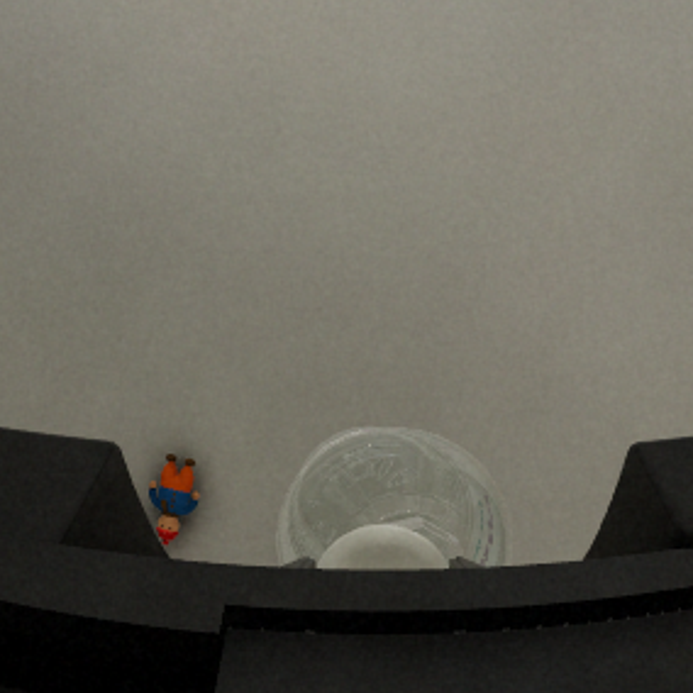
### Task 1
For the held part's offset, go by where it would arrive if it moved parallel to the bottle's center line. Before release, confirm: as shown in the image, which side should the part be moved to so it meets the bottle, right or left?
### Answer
Right

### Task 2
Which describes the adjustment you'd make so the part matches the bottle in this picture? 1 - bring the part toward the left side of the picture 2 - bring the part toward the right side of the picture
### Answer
2

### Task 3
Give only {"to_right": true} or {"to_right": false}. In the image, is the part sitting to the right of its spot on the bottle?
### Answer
{"to_right": false}

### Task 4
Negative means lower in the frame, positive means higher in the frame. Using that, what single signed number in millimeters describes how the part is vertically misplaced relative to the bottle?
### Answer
-2.8 mm

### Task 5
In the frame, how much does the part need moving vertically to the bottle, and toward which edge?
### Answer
2.8 mm, toward the top edge
